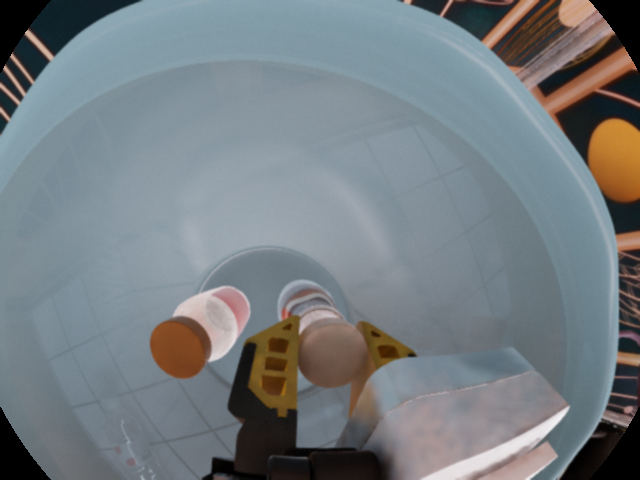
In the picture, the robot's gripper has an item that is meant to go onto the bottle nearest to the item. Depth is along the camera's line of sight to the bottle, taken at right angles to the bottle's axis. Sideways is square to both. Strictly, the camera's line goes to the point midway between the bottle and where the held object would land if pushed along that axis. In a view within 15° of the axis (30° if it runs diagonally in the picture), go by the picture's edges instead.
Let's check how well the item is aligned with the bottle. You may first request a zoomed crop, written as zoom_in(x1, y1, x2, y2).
zoom_in(240, 300, 370, 430)
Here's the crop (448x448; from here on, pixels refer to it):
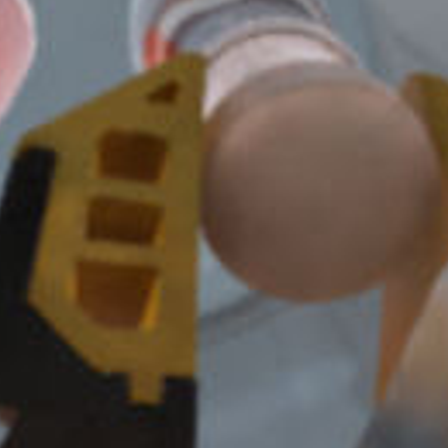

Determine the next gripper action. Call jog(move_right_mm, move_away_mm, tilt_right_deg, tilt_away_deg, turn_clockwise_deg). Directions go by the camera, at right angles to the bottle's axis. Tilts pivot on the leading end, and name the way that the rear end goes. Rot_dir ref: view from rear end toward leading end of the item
jog(-0.1, 0.2, 2, 0, 0)
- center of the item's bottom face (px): (308,169)
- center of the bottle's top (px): (289,139)
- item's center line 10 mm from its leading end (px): (319,191)
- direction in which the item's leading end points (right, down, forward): [-0.13, 0.09, 0.99]
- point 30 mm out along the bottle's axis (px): (323,196)
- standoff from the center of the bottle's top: 18 mm
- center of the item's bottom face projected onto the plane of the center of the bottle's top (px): (289,137)
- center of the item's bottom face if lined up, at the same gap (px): (308,171)
